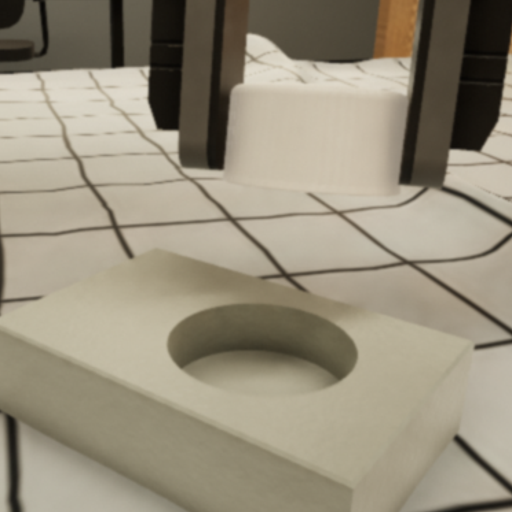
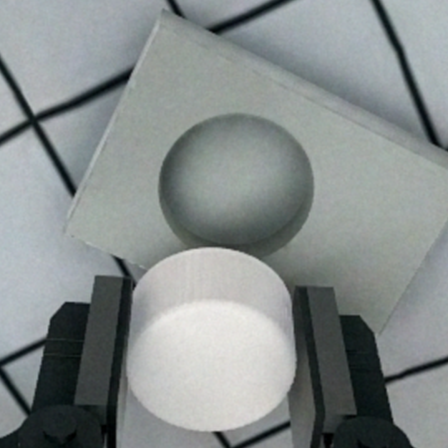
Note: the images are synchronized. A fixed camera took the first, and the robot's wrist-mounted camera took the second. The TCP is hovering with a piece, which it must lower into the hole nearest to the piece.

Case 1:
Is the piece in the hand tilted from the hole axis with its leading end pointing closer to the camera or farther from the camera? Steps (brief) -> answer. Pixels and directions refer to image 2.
Leading end at [211, 314]
10 mm back along its center line: [211, 347]
If it were straight, that would be at [212, 337]
The difference has a component of 10.2 px farther from the camera
At about 4.87 px/mm, that's 10.2 / 4.87 = 2.1 mm
Its rear end leans asin(2.1 / 10) = 12° that way, so its leading end points closer to the camera
Answer: Closer
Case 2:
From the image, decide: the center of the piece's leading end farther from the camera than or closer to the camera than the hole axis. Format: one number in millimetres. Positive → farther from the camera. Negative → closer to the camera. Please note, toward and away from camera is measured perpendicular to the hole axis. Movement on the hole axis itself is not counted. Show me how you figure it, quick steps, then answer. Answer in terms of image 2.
Image 2: leading end at [211, 314], hole at [236, 189]
Image 1: leading end at [309, 186], hole at [261, 344]
Let g be the gap along the axis, d the offset away from image 2's camera, and s the offset to the right in image 2
s ≈ -7.2 mm
In image 2 it looks 23.0 mm out along the axis: 0.32 g + 0.95 d + 0.05 s = 23.0
In image 1 it looks 28.7 mm out along the axis: 0.88 g + 0.48 d - 0.01 s = 28.7
Solving: g = 23.4 mm, d = 16.7 mm
Answer: +16.7
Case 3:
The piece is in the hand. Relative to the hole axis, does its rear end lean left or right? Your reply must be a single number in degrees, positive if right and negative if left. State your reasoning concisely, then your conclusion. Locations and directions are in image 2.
Leading end at [211, 314]
10 mm back along its center line: [211, 347]
If it were straight, that would be at [212, 337]
The difference has a component of 1.9 px left
At about 5.45 px/mm, that's 1.9 / 5.45 = 0.3 mm
Its rear end leans asin(0.3 / 10) = 2° that way, so its leading end points right
Answer: -2
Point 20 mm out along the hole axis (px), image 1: [267, 235]
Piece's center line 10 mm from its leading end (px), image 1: [315, 130]
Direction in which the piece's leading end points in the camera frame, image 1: [-0.07, 0.98, 0.17]
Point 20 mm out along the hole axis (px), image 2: [241, 223]
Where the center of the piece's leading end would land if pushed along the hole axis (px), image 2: [208, 267]
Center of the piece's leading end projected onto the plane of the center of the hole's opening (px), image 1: [300, 304]
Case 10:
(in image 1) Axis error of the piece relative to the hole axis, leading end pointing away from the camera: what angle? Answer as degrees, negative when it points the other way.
-12
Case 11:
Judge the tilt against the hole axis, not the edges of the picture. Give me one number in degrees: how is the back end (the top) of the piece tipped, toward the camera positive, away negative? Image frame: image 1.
-12°
